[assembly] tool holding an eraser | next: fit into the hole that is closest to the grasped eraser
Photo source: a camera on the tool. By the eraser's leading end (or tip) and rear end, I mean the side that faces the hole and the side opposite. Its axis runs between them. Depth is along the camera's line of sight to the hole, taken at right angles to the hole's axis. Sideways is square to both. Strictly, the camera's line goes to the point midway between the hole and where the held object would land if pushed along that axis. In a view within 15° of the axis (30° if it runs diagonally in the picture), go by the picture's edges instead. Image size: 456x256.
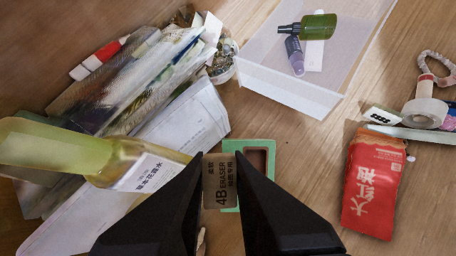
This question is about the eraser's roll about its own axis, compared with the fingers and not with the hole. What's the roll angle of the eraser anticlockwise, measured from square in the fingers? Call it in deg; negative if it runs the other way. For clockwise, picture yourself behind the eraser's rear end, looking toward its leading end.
1
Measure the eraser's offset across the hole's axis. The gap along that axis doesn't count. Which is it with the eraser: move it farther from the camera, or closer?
Move it farther from the camera, 23.4 mm.
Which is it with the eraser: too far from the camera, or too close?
Too close to the camera, 23.4 mm.
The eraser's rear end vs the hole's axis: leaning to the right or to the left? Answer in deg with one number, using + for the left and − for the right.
-1
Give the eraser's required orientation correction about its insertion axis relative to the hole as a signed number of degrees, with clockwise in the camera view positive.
3°
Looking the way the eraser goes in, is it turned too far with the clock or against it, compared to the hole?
Against it
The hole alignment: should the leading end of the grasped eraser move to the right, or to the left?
Right
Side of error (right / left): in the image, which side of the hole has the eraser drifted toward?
Left
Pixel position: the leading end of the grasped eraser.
x=219, y=176
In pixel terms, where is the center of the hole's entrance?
x=255, y=166
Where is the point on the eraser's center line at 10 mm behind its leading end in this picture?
x=219, y=181
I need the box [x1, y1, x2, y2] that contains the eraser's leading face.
[203, 151, 235, 200]
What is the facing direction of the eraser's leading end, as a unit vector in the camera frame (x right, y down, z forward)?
[-0.06, -0.05, 1.00]
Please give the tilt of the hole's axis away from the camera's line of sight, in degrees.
21°
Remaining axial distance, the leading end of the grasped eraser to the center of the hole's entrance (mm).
Unclear from this far: about 51 to 71 mm. A closer look would help.
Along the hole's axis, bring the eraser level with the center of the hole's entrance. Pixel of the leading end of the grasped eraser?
x=220, y=159
